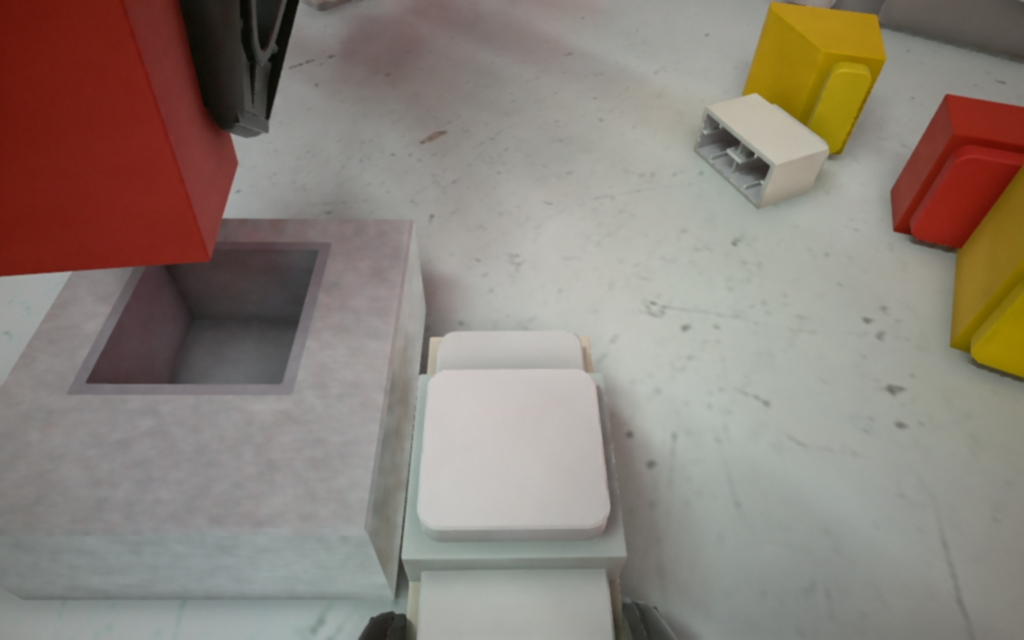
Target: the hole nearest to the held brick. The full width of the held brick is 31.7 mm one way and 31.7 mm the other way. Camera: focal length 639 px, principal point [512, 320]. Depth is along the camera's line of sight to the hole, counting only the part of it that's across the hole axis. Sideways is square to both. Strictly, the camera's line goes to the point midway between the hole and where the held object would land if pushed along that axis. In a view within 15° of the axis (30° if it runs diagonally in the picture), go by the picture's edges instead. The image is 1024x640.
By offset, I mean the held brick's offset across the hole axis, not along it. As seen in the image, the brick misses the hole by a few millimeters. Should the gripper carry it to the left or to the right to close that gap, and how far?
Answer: To the right, 5 mm
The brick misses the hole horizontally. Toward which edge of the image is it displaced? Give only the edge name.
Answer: left
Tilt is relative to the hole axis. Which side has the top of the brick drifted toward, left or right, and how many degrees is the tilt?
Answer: Right, 6°
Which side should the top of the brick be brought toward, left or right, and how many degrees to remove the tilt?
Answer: Left, 6°
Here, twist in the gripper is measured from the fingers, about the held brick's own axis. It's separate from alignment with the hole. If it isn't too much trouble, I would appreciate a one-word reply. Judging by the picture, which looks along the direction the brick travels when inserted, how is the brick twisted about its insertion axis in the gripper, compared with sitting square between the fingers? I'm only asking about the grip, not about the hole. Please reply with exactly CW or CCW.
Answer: CCW
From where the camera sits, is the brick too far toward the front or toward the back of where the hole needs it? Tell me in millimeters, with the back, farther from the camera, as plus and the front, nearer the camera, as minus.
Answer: +9 mm
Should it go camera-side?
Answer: Yes.
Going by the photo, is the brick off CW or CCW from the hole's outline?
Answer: It's off 10° CCW.
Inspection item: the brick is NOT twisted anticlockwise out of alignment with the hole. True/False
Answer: False
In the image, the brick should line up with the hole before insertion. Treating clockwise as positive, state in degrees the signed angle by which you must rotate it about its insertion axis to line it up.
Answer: +10°
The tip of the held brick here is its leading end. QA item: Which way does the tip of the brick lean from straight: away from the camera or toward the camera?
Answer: The tip leans 6° toward the camera.
